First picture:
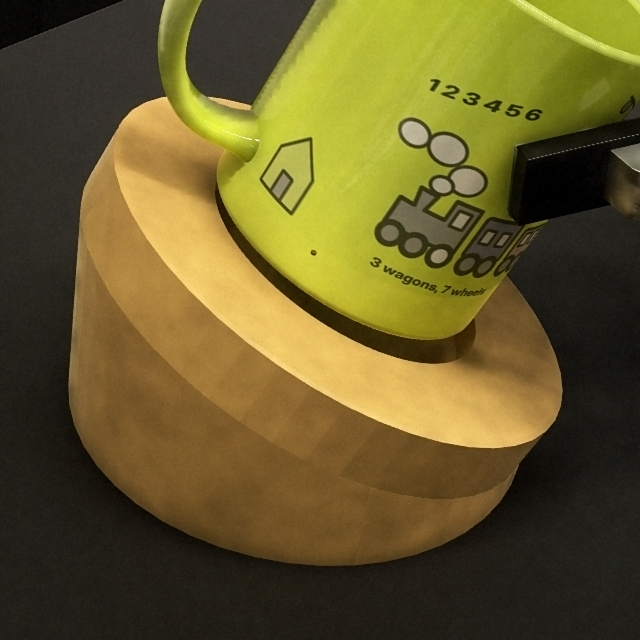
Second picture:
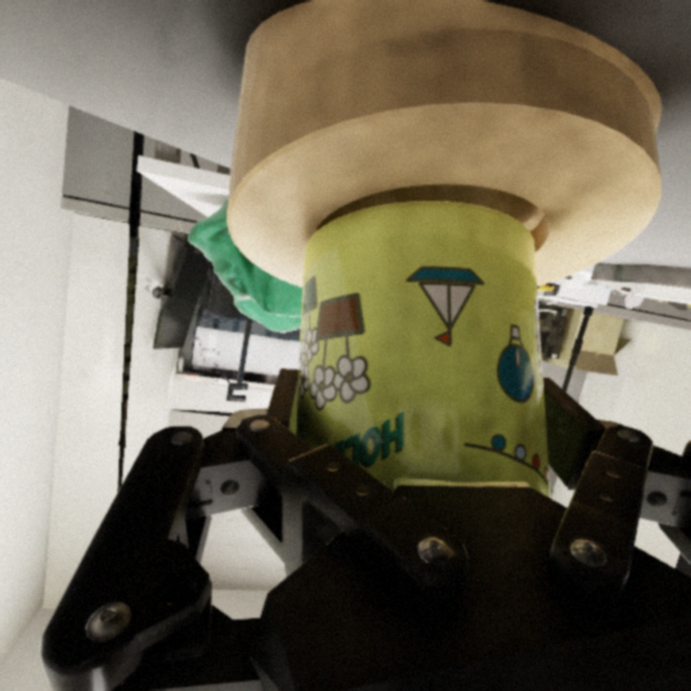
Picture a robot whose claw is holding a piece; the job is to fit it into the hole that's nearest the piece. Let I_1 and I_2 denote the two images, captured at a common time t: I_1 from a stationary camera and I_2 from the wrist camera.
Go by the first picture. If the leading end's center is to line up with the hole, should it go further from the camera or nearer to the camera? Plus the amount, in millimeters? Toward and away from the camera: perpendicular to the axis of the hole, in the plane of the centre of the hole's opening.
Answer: 2.1 mm nearer

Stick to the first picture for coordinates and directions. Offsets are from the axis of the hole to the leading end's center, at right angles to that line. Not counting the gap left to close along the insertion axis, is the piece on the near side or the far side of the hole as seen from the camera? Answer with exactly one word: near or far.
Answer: far

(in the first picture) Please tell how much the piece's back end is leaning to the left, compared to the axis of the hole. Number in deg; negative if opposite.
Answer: 1

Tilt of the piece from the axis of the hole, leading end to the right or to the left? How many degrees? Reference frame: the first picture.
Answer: 1° right

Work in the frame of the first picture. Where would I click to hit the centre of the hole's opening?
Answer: (348, 257)

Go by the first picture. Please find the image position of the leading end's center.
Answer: (344, 241)

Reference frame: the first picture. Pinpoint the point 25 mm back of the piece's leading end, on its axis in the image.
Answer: (390, 172)

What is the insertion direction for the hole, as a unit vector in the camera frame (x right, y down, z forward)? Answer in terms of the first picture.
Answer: [-0.52, 0.73, 0.45]

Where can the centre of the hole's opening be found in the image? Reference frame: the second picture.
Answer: (425, 247)

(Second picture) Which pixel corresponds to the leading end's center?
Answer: (414, 254)

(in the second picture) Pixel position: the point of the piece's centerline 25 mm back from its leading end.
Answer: (415, 317)

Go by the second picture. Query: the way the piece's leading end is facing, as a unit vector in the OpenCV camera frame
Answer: [0.02, -0.98, 0.19]

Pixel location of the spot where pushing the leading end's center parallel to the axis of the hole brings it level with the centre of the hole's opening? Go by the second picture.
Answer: (414, 248)

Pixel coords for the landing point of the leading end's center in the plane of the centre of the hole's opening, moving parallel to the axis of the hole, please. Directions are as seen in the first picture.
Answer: (340, 247)

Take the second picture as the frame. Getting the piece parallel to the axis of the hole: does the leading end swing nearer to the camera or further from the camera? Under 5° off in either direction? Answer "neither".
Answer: neither
